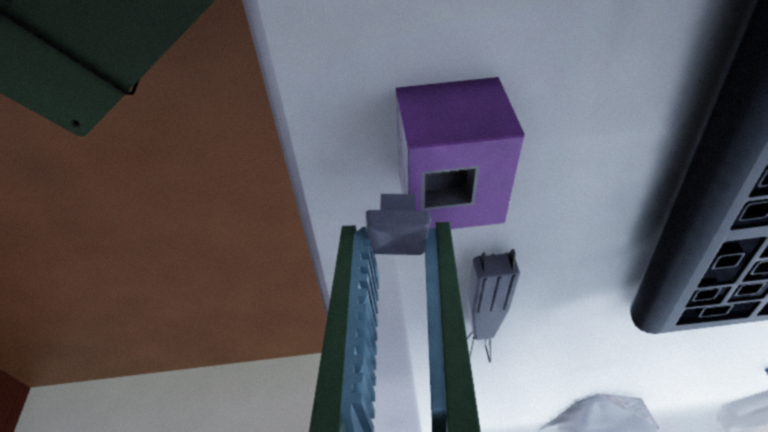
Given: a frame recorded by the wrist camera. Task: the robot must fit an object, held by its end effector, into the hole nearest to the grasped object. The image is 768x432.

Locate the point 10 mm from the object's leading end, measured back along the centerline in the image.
x=397, y=236

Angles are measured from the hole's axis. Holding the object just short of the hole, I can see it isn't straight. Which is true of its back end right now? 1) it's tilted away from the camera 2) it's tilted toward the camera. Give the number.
1

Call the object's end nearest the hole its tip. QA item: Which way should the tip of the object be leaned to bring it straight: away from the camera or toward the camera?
The tip should be leaned 8° away from the camera.

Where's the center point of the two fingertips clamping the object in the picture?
x=398, y=253

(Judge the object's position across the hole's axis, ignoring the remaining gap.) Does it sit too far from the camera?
No.

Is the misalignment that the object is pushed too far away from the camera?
No

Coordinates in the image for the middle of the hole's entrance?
x=449, y=189

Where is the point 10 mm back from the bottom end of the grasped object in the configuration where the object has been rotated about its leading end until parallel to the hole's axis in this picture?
x=401, y=232

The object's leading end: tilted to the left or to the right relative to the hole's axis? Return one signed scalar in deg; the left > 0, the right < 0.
-8

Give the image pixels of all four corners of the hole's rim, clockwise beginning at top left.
x=425, y=174, x=475, y=168, x=471, y=202, x=424, y=207

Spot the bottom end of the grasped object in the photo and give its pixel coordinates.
x=397, y=203

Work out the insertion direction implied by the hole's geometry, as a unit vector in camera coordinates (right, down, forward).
[-0.10, -0.75, 0.65]

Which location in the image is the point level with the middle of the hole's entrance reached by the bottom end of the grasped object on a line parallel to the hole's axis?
x=394, y=188

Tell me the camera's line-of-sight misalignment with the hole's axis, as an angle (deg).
48
